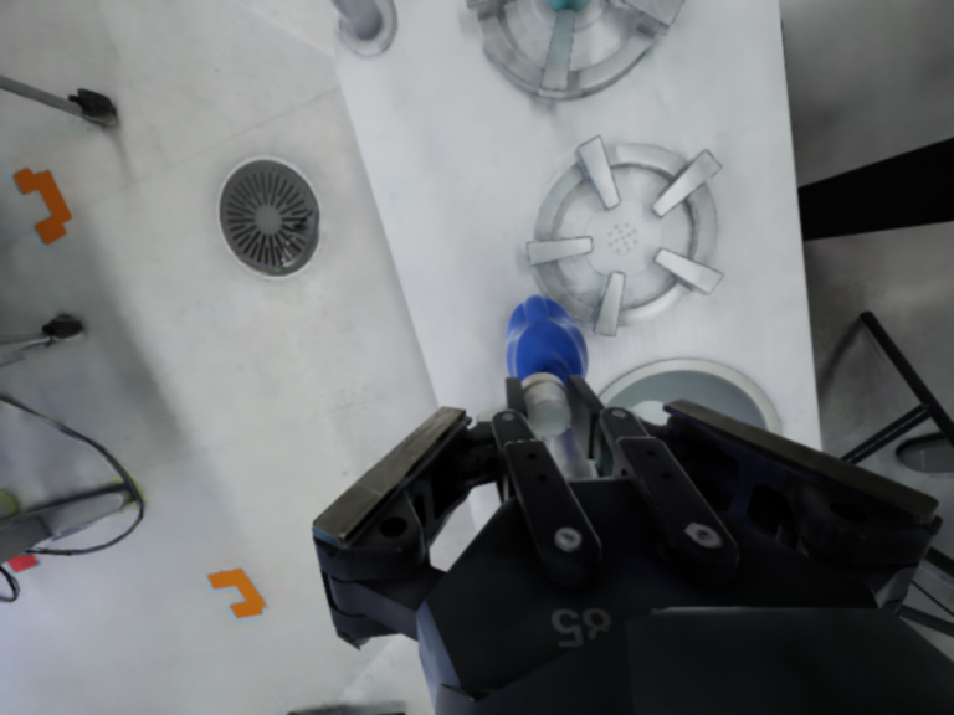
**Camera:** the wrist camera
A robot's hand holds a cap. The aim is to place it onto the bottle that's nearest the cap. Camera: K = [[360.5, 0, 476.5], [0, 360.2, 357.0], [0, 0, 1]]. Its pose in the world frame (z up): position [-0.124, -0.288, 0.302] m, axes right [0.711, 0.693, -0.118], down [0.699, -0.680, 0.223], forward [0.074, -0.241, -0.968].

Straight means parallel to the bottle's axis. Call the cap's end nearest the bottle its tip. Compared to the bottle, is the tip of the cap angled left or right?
Left.

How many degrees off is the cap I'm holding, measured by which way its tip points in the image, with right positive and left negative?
-4.1°

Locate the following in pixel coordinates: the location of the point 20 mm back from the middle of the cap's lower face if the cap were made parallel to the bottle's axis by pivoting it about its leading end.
[543, 410]

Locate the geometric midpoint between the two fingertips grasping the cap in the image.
[542, 395]

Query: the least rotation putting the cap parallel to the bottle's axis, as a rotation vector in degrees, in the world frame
[0, -8, 0]

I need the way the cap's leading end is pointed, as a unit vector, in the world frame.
[-0.14, 0.00, -0.99]

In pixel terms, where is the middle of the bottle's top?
[552, 379]

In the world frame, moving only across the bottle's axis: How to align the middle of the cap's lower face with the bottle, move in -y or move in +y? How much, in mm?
+y, 6.7 mm

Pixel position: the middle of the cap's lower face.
[540, 395]

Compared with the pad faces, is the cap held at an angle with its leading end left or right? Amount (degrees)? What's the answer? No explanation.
Right, 0.5°

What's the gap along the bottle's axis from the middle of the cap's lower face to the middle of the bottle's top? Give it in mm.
19.3 mm

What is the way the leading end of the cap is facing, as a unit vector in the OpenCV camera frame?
[0.02, -0.32, 0.95]

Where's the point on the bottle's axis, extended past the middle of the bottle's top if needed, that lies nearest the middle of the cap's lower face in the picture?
[555, 391]

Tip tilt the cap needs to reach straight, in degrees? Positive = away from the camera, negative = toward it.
+7.1°

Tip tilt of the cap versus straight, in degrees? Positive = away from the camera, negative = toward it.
-7.1°

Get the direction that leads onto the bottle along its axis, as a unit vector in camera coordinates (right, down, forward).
[0.12, -0.22, 0.97]

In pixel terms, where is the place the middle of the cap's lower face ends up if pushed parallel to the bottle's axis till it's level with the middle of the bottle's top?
[538, 383]
